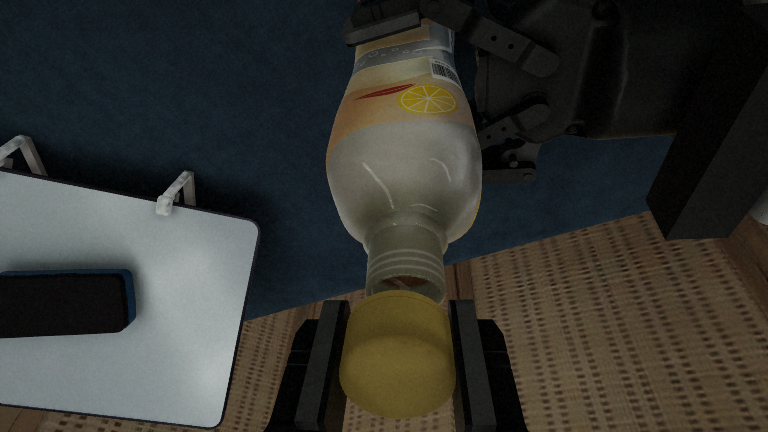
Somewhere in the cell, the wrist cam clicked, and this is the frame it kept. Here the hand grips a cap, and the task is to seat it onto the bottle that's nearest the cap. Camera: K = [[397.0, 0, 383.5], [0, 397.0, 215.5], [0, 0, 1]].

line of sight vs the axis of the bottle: 59°
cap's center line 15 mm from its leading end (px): (397, 371)
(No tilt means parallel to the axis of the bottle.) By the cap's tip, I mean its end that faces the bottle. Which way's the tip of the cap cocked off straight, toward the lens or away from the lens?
Away
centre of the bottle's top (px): (405, 296)
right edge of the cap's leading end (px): (451, 332)
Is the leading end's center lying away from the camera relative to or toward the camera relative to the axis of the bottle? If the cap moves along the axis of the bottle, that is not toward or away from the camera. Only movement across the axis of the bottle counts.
toward
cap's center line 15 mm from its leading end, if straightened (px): (397, 382)
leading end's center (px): (398, 330)
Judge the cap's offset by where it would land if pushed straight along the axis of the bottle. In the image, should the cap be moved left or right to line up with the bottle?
Right
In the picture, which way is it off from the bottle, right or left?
left
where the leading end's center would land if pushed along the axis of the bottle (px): (399, 292)
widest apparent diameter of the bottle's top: 80 px
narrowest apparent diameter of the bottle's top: 43 px
